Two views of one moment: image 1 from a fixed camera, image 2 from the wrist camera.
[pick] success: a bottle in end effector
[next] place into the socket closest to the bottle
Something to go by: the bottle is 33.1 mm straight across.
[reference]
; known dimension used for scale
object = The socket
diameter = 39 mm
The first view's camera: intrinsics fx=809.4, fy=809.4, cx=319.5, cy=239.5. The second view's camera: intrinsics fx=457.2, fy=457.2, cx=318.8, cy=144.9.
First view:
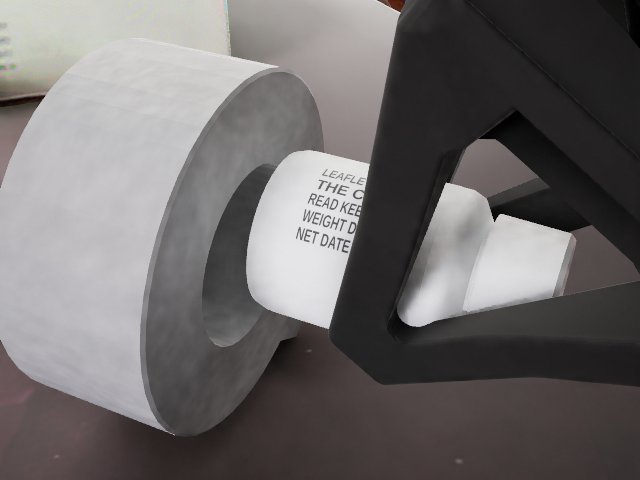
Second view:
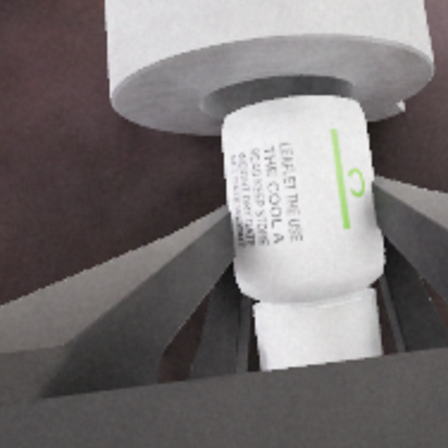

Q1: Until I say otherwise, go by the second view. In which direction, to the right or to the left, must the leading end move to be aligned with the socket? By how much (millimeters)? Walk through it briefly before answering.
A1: Leading end at (292, 112), socket at (279, 101)
Gap along the axis ≈ 5.1 mm
Pushed straight in, it lands at (289, 92)
Its miss has a component of 11.7 px to the right
Scale that way ≈ 4.1 px/mm
Offset = 11.7 / 4.1 = 2.9 mm
Answer: Left, 2.9 mm

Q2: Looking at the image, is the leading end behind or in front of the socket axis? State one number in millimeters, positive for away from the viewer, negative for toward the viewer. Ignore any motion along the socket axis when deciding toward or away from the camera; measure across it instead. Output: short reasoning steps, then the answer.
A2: The second view: leading end at (292, 112), socket at (279, 101)
The first view: leading end at (279, 227), socket at (250, 255)
Let g be the gap along the axis, d the offset away from the second view's camera, and s the offset to the right in the second view
s ≈ 2.9 mm
In the second view it looks 3.0 mm out along the axis: 0.96 g + 0.27 d = 3.0
In the first view it looks -7.2 mm across the axis (down is positive): 0.79 d - 0.62 s = -7.2
Solving: g = 5.0 mm, d = -6.8 mm
Answer: -6.8
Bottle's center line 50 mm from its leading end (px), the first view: (525, 295)
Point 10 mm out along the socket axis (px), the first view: (294, 268)
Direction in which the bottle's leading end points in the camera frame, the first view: [-0.91, -0.26, 0.31]
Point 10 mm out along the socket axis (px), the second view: (283, 140)
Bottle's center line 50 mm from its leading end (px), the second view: (319, 335)
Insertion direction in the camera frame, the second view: [-0.13, -0.98, 0.17]
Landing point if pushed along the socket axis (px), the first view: (257, 220)
